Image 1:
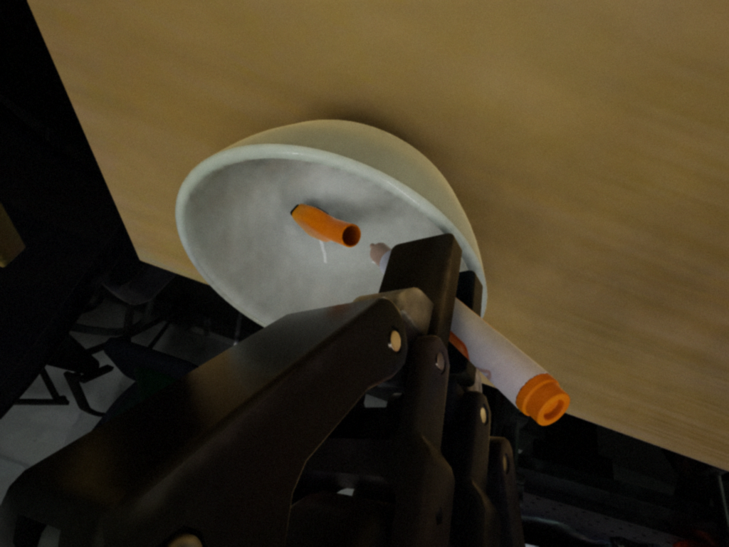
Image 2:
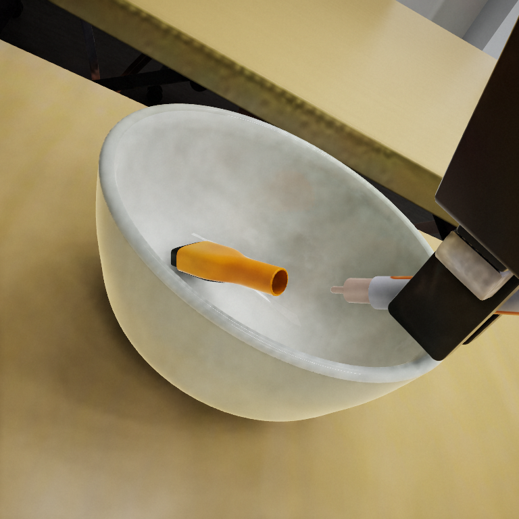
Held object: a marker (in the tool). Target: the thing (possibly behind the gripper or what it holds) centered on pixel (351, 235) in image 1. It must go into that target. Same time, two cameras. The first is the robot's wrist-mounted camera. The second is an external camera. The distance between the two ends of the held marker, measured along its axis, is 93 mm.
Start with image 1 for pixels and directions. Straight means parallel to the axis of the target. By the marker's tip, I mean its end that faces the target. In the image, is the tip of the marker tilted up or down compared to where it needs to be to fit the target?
up
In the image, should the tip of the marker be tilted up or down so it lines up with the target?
down
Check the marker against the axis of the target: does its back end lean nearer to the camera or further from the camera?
Nearer
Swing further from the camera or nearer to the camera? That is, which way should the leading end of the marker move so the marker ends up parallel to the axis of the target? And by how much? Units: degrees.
5.1 degrees nearer
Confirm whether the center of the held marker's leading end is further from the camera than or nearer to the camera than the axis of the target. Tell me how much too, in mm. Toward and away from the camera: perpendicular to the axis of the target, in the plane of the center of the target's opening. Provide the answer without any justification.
2.8 mm nearer
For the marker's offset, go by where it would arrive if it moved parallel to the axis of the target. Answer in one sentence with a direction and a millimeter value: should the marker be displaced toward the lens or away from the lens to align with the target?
It should be displaced 2.8 mm away from the lens.
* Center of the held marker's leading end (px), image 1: [371, 245]
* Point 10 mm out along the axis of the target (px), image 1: [363, 240]
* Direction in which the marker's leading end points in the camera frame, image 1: [-0.39, -0.43, 0.81]
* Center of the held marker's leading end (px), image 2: [331, 289]
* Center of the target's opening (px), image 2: [279, 282]
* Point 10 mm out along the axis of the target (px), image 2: [302, 289]
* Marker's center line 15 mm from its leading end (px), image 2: [369, 290]
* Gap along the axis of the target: 20.1 mm
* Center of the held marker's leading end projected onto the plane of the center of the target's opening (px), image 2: [283, 275]
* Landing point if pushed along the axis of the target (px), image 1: [345, 235]
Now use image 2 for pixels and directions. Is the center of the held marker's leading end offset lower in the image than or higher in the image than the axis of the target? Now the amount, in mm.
2.7 mm higher
